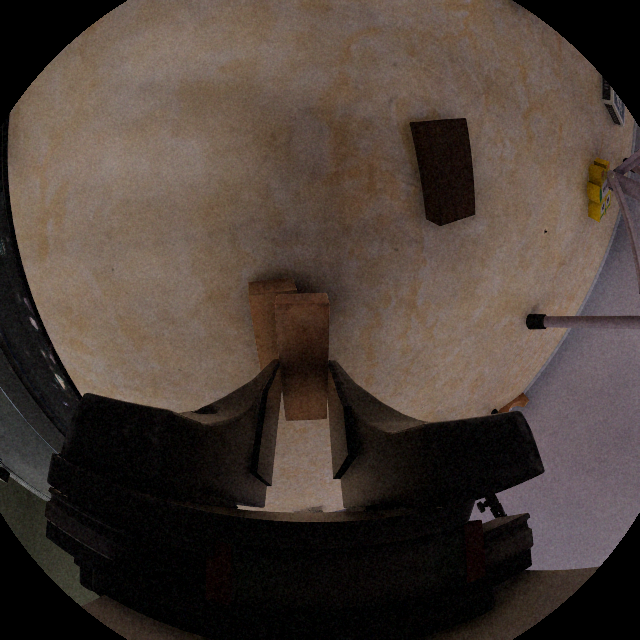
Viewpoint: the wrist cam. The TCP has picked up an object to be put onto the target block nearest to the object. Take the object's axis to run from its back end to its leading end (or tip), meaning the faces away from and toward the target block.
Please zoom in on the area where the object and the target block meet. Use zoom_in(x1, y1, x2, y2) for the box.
zoom_in(170, 220, 390, 440)
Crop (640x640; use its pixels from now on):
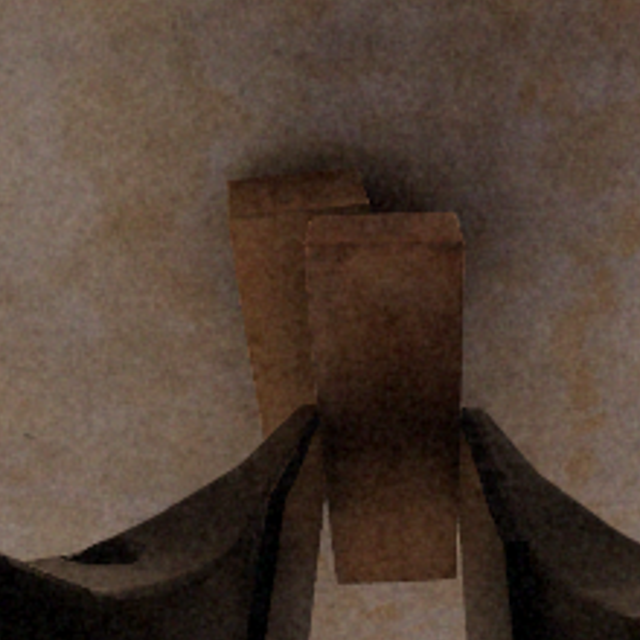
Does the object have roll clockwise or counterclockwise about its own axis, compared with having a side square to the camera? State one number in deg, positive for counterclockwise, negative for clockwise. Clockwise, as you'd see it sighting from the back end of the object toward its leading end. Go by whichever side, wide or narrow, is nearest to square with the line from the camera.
-1
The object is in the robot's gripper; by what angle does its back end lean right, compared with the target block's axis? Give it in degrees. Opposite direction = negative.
-8
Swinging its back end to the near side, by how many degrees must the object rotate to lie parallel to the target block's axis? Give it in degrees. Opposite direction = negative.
-13
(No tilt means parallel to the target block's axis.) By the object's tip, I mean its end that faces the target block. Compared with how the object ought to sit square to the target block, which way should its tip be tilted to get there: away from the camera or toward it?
Toward it
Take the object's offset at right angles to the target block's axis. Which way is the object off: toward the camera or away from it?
Away from the camera, 1.4 mm.
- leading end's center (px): [388, 396]
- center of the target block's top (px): [313, 372]
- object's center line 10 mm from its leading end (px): [389, 425]
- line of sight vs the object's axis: 33°
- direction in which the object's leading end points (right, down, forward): [-0.08, -0.42, 0.90]
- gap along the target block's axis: 10.4 mm
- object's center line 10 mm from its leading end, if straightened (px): [399, 433]
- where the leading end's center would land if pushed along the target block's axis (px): [378, 362]
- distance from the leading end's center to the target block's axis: 13.5 mm
